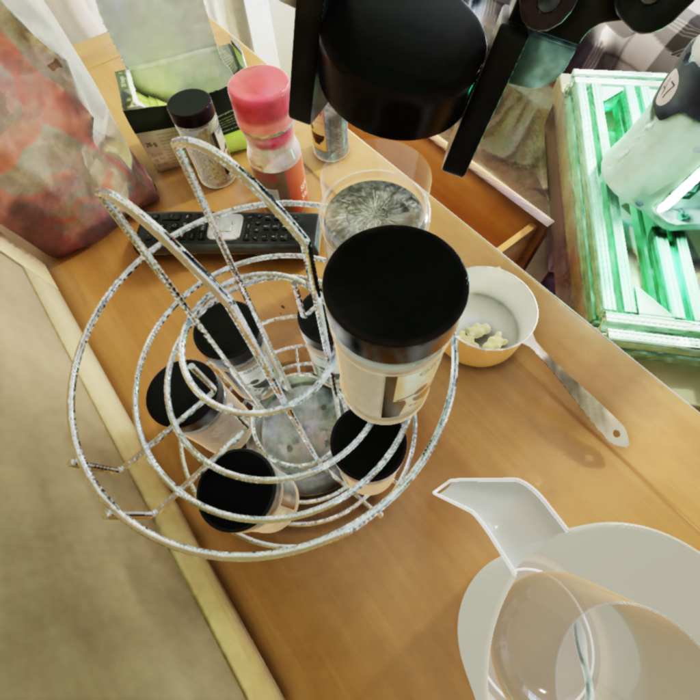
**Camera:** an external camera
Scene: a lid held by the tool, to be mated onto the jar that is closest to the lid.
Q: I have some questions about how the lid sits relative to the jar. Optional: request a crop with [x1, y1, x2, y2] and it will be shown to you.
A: [240, 0, 630, 390]
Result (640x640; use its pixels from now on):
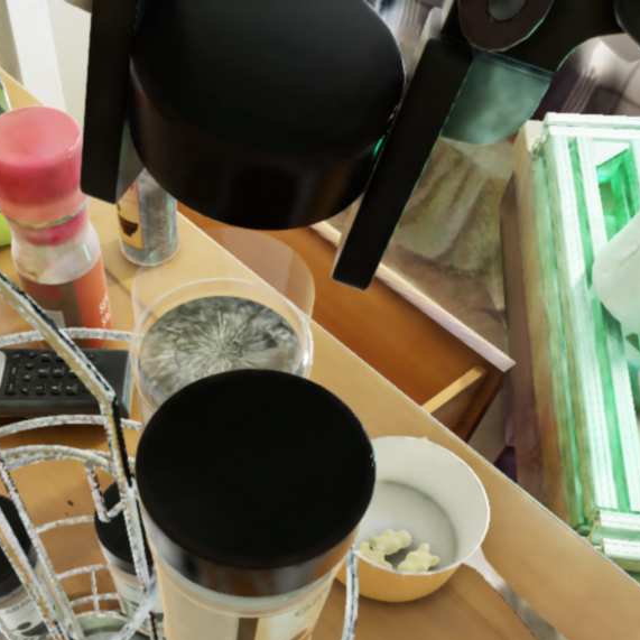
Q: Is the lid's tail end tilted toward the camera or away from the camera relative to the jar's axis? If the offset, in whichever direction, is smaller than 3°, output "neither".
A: Toward
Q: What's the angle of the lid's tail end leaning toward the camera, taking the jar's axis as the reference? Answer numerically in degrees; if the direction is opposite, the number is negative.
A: 8
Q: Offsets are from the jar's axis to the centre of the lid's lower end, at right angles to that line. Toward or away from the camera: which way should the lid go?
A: Toward the camera
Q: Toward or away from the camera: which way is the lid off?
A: Away from the camera
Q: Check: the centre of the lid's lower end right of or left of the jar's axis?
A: Right
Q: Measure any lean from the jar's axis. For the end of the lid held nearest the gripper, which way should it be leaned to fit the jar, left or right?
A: left
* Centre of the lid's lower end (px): (255, 129)
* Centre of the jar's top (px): (221, 339)
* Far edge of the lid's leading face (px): (261, 38)
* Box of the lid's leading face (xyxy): [128, 37, 377, 231]
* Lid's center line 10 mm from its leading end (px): (268, 71)
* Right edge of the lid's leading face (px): (378, 146)
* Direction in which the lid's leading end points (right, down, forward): [-0.09, 0.28, 0.96]
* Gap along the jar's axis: 44.8 mm
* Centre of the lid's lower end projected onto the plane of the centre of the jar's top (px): (242, 325)
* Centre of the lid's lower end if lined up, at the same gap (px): (226, 146)
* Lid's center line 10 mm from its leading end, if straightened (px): (259, 64)
